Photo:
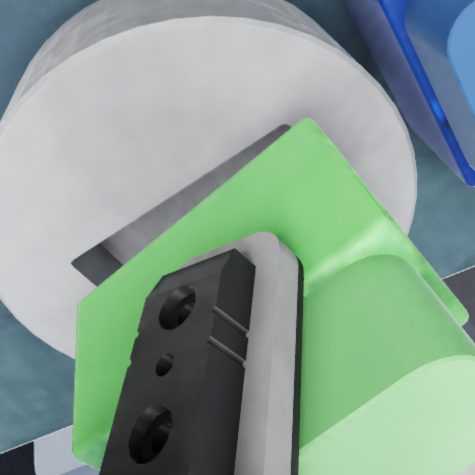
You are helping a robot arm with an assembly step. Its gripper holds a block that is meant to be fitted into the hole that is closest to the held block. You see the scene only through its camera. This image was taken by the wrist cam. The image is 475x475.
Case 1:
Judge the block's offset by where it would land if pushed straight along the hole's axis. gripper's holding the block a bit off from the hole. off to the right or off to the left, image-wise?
to the right
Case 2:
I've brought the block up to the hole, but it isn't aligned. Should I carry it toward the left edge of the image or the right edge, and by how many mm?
The left edge, 4.1 mm
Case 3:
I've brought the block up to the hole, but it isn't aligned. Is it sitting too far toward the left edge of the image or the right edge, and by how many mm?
The right edge, 4.1 mm
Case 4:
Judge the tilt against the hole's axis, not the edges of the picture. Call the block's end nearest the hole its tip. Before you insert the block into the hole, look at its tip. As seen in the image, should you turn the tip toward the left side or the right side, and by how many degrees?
The right side, 4 degrees
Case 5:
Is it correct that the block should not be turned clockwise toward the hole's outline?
No
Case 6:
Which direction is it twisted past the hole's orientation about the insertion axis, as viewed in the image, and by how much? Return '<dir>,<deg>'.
counterclockwise,5
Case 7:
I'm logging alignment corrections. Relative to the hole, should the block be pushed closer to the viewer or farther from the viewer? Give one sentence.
It should be pushed farther from the viewer.
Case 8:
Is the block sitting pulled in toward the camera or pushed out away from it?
Pulled in toward the camera, 9.2 mm.
